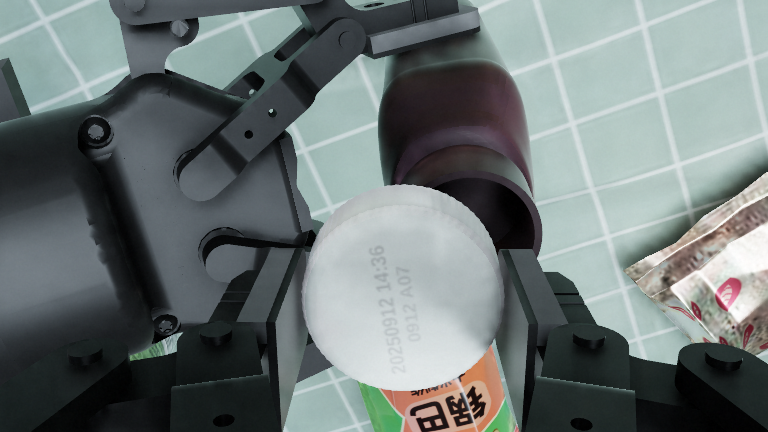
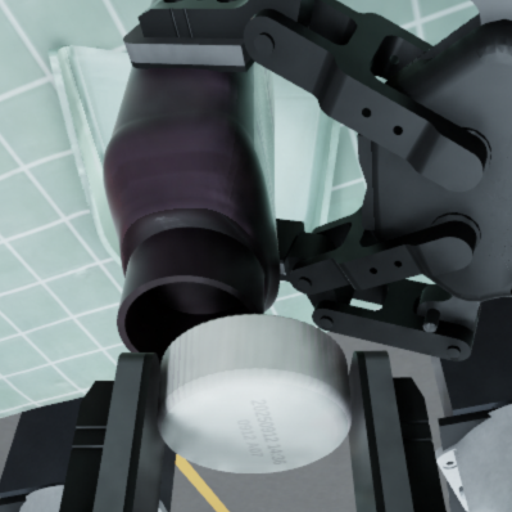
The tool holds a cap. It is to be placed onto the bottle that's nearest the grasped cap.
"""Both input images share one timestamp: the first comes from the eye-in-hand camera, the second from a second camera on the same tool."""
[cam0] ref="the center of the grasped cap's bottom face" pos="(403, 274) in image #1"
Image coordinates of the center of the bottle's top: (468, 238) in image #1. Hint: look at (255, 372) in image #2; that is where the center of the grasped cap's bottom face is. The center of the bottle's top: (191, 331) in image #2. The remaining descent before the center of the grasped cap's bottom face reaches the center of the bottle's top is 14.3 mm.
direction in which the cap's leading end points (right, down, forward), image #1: [0.03, -0.33, 0.94]
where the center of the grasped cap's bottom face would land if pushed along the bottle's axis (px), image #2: (255, 327)

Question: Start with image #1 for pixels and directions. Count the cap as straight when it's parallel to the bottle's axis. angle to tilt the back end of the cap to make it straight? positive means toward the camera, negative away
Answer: -6°

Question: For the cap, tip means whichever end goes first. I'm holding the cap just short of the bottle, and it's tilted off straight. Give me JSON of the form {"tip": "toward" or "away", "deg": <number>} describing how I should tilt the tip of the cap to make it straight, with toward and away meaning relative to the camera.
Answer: {"tip": "toward", "deg": 6}

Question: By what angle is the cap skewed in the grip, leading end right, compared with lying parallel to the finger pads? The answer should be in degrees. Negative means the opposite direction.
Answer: +1

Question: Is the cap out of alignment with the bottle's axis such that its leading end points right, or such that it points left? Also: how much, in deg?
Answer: 0 degrees
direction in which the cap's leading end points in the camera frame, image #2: [-0.07, -0.83, 0.55]
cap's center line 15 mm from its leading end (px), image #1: (402, 305)
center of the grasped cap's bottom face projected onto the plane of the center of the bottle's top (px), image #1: (402, 244)
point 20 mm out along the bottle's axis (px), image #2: (184, 397)

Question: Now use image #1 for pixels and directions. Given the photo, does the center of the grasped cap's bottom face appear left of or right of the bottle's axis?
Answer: left

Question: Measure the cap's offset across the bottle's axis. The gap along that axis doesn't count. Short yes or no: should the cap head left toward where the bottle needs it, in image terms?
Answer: No
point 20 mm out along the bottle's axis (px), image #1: (476, 281)
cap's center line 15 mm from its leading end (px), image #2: (256, 430)

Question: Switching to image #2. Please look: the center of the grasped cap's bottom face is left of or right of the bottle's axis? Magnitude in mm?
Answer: right, 15 mm
